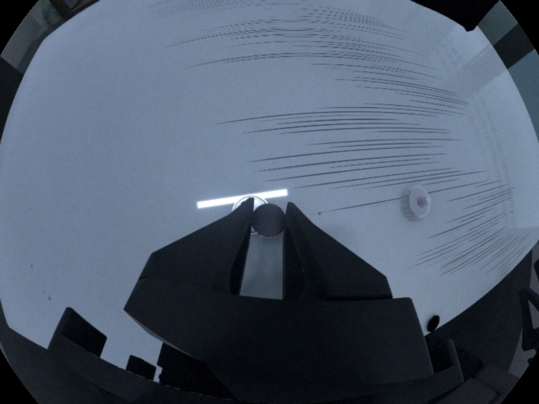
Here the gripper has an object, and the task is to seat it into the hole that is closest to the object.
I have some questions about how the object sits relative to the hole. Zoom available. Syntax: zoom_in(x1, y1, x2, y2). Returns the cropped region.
zoom_in(210, 160, 320, 270)
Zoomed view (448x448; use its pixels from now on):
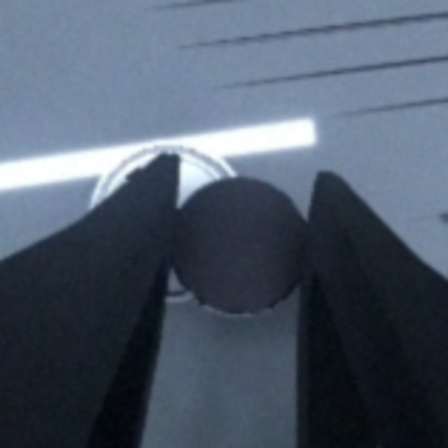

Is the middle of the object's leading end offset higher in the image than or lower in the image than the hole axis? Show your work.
Leading end at x=238, y=248, hole at x=167, y=218
Gap along the axis ≈ 26.0 mm
Pushed straight in, it lands at x=234, y=253
Its miss has a component of 35.0 px down in the image
Scale that way ≈ 5.74 px/mm
Offset = 35.0 / 5.74 = 6.1 mm
Answer: Lower

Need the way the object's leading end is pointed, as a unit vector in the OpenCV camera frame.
[-0.06, 0.29, 0.96]

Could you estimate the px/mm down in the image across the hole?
5.7

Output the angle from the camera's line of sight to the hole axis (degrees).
5 deg
